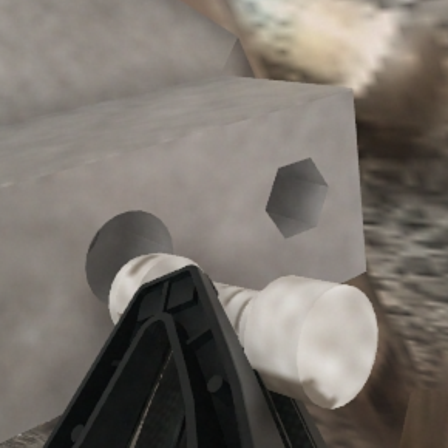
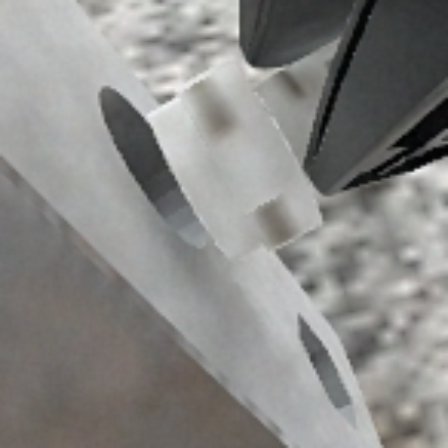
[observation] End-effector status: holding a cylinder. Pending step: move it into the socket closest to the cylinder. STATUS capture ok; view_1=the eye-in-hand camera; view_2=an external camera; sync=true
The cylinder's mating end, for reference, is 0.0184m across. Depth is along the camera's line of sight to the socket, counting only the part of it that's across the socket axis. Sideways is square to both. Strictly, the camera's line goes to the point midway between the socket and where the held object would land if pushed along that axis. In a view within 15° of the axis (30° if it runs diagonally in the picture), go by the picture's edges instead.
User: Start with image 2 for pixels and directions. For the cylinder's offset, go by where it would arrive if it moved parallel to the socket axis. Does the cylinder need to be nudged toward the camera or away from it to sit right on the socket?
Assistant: Away from it
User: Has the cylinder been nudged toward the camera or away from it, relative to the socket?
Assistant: Toward it
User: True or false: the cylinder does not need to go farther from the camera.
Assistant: False
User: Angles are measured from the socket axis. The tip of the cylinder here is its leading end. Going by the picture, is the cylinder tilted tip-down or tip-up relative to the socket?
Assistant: tip-up
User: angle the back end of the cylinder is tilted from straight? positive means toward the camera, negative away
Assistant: -8°
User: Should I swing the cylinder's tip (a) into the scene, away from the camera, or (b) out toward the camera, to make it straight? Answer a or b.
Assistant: a
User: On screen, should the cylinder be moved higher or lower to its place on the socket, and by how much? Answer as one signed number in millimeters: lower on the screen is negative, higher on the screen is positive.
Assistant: +4 mm
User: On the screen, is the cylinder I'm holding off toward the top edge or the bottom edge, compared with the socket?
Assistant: bottom
